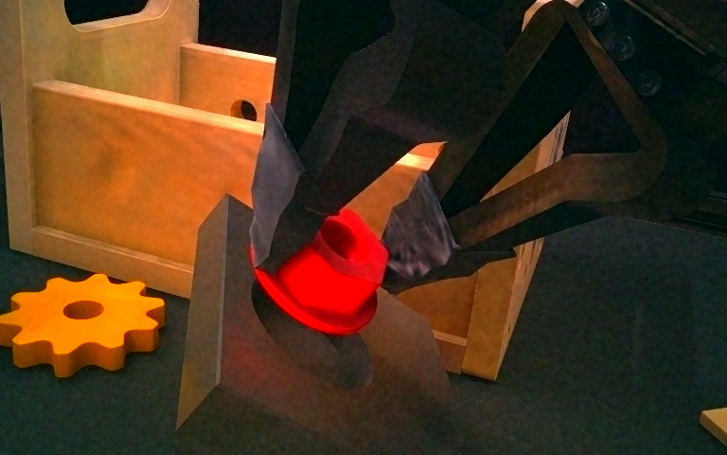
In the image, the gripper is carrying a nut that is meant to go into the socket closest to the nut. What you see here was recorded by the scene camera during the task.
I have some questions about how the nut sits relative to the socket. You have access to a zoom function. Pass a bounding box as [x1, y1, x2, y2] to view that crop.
[80, 135, 400, 455]
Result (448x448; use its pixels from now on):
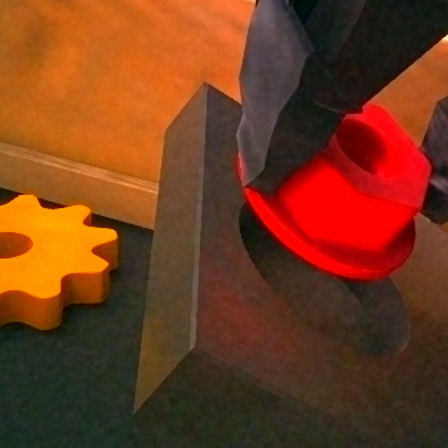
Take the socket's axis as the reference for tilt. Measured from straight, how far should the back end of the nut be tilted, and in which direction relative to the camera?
11°, away from the camera
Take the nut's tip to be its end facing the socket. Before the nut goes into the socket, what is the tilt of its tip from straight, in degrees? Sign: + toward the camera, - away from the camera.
-11°
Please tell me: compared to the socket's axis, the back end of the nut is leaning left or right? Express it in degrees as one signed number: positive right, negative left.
-1
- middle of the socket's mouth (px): (327,272)
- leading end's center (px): (324,199)
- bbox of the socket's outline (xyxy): [238, 194, 410, 357]
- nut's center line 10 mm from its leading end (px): (356,161)
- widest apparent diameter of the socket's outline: 216 px
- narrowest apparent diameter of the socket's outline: 96 px
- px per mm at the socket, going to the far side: 2.5
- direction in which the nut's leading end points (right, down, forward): [-0.56, 0.66, 0.49]
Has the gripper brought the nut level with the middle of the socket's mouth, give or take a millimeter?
no
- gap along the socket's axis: 10 mm
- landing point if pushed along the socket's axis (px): (288,241)
